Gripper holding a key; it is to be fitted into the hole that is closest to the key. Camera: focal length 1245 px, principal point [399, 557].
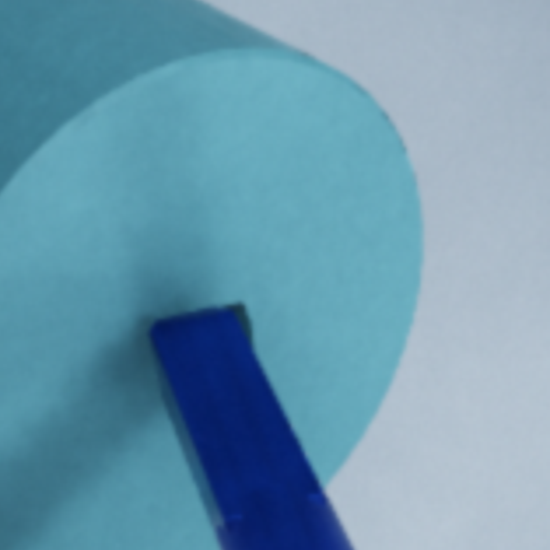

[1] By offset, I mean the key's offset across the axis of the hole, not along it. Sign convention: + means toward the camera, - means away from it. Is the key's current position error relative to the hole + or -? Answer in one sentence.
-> The error is +.

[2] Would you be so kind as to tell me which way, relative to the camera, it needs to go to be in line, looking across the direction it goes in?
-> Away from the camera

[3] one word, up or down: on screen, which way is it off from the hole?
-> up

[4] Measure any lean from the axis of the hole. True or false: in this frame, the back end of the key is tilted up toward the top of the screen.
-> False

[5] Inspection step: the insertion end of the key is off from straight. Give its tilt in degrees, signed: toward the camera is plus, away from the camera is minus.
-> -17°

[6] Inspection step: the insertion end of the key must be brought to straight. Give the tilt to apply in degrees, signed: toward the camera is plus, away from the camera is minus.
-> 17°

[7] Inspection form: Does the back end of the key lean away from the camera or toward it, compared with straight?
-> The back end leans 17° toward the camera.
